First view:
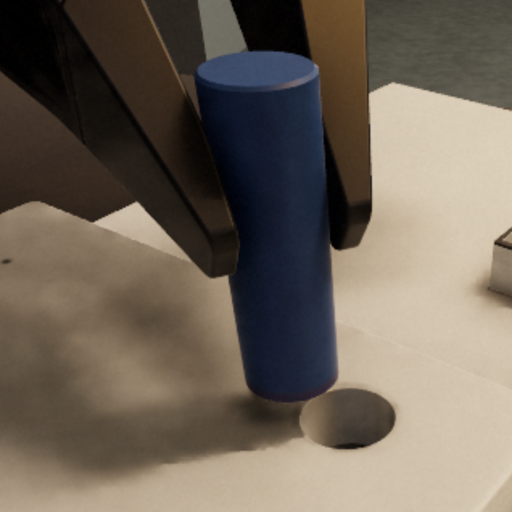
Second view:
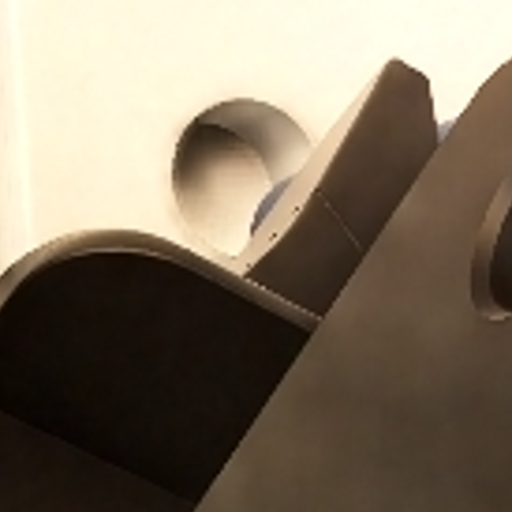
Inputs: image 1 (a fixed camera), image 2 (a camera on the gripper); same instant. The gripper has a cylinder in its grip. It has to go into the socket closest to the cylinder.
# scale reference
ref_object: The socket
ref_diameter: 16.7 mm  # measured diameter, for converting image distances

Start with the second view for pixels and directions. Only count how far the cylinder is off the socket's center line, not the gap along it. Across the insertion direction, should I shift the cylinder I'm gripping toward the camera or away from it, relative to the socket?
I should shift it toward the camera.
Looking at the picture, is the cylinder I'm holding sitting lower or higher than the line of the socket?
lower
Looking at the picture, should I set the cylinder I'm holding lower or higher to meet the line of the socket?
higher
